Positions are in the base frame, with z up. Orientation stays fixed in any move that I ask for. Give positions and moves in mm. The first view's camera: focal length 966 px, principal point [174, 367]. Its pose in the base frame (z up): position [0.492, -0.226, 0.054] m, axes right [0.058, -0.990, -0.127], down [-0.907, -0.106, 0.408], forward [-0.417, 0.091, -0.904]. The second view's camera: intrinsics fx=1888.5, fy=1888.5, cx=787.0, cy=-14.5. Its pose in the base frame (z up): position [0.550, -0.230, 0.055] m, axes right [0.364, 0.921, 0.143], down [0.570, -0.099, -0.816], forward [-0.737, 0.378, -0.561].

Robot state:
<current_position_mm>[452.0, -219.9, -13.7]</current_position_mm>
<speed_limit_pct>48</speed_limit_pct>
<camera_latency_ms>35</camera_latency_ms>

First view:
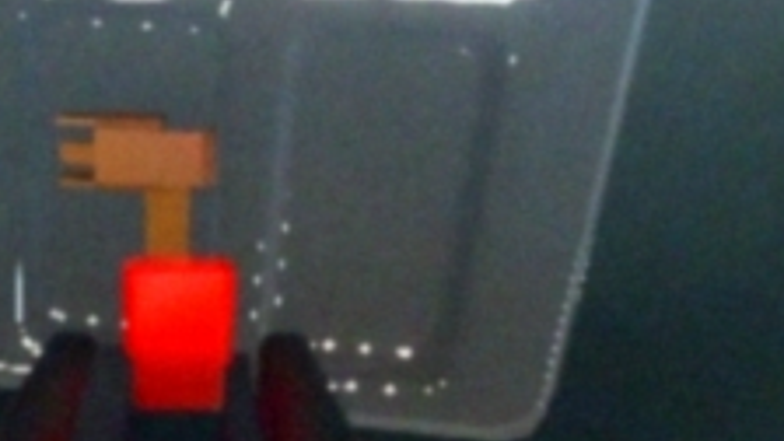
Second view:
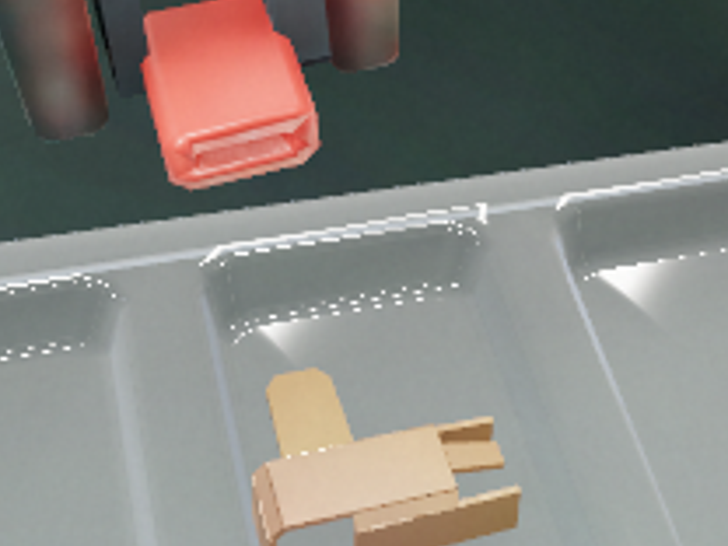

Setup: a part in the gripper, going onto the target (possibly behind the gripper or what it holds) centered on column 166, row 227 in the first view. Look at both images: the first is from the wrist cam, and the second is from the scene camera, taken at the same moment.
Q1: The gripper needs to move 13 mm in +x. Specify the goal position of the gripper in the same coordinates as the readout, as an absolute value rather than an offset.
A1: [465.0, -219.9, -13.7]
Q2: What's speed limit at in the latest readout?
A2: 48%
